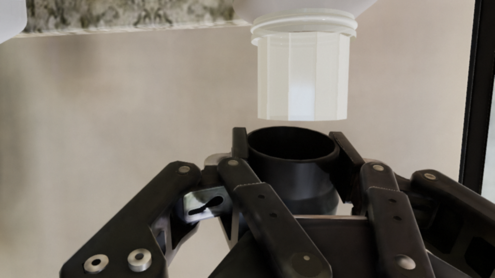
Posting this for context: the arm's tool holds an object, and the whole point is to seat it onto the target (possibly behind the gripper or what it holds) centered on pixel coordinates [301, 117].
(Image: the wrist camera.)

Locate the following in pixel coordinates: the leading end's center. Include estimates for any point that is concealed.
(290, 140)
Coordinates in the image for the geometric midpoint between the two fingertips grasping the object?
(285, 143)
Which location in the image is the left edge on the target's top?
(257, 117)
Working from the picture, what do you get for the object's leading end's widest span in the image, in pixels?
97
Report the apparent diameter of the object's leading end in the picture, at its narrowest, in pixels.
36
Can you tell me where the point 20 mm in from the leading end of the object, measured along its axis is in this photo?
(287, 176)
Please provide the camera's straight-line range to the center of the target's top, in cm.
15.2 cm
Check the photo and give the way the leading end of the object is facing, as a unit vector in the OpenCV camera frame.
[0.02, -0.93, -0.37]
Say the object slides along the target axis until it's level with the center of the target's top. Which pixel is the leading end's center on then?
(291, 117)
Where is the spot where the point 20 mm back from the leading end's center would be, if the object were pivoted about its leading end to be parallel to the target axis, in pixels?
(289, 180)
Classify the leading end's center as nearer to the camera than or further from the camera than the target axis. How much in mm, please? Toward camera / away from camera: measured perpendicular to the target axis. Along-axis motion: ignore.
Unclear from this view: somewhere between 17.0 mm nearer and 13.0 mm further. I'd look again from closer, or from another side.
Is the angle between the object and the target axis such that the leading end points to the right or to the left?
Right
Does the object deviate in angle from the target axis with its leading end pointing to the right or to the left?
Right
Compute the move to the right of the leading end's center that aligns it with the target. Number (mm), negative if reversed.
4.8
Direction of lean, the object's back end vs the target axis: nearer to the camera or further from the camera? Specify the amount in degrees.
14° further
